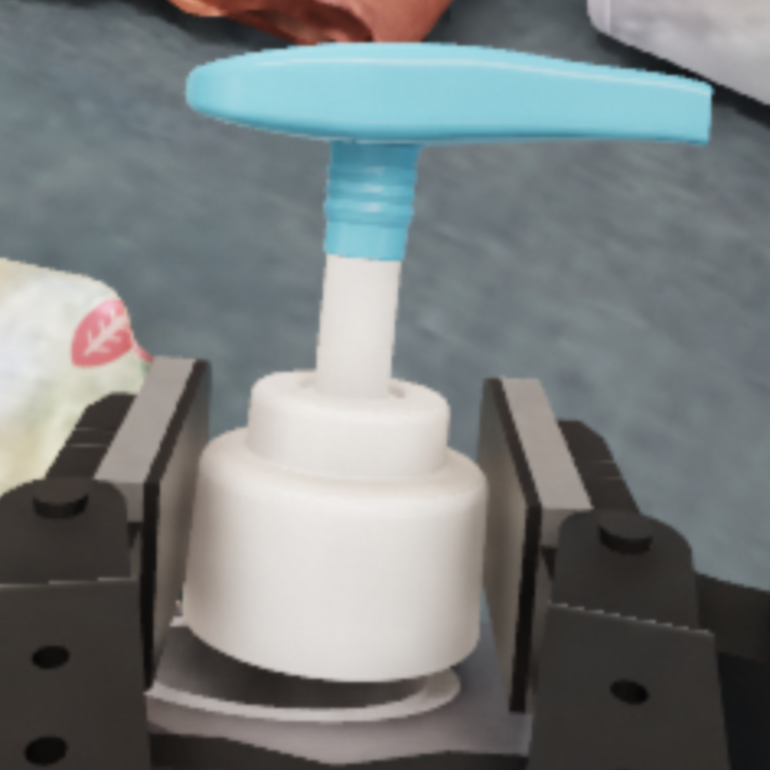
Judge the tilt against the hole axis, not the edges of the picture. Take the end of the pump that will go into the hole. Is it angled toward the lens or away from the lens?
Away from the lens

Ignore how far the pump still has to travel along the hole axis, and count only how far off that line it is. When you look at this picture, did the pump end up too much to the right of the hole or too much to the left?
right
